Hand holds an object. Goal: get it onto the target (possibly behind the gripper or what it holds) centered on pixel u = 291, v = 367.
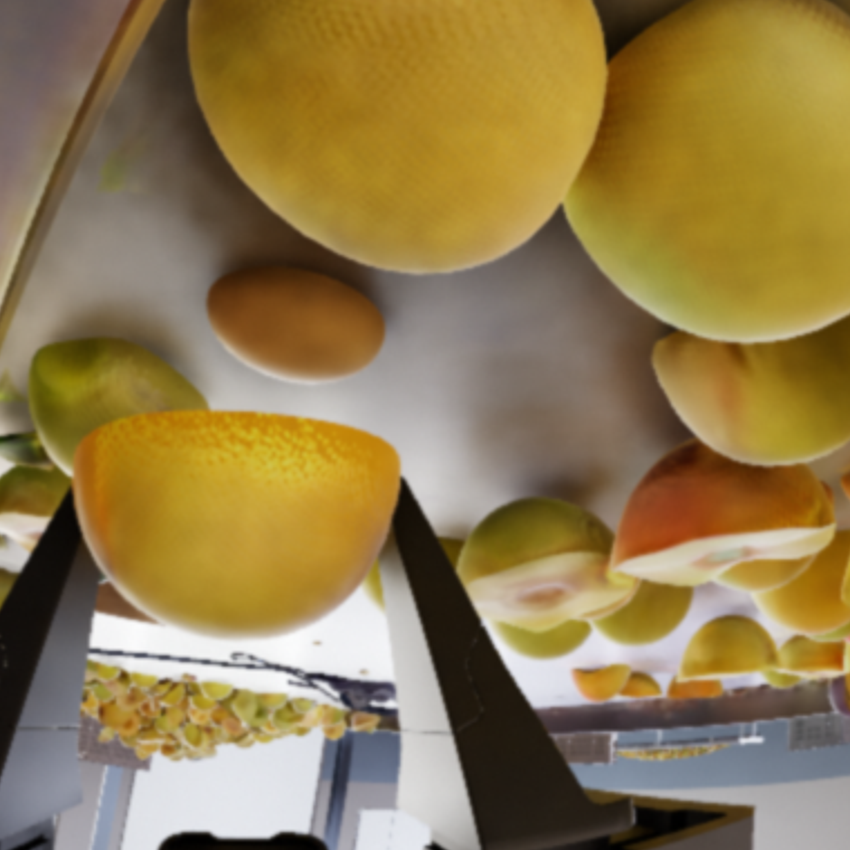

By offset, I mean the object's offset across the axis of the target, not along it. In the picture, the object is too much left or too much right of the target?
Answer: Too much left

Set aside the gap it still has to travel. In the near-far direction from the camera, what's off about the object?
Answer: It's too far from the camera.

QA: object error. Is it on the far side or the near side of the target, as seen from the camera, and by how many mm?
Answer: Far side, 10 mm

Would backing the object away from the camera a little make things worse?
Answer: Yes

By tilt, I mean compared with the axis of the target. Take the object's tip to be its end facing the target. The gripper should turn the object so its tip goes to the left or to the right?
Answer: So the tip goes to the right.

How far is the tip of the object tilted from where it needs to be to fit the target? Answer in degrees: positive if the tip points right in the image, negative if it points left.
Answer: -7.1°

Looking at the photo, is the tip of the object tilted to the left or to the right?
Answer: To the left.
